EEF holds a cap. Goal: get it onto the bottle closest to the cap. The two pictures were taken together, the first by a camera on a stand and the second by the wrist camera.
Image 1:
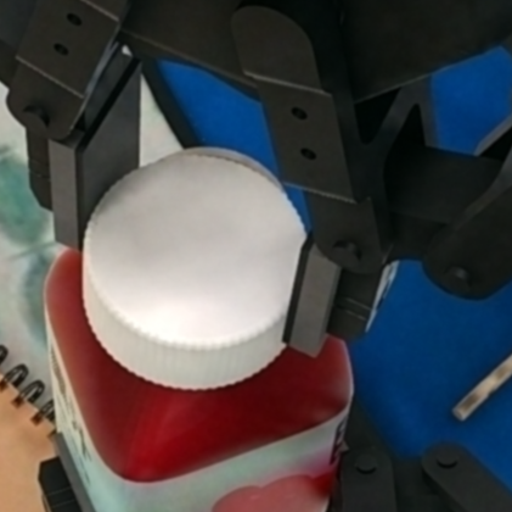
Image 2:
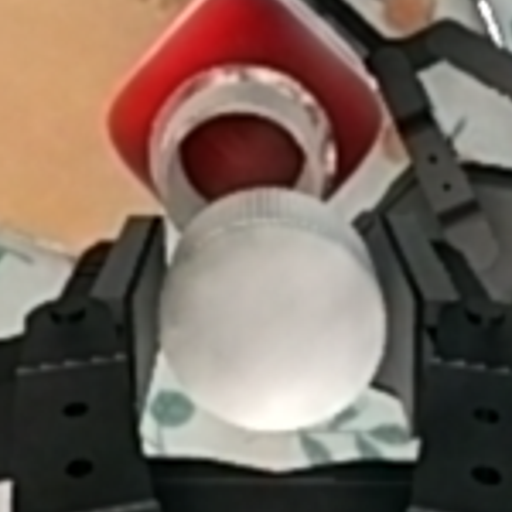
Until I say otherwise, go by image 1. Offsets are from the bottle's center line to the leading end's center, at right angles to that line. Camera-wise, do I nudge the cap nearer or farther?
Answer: farther

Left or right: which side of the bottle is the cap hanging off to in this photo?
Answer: left

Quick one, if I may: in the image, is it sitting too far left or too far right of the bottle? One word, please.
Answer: left
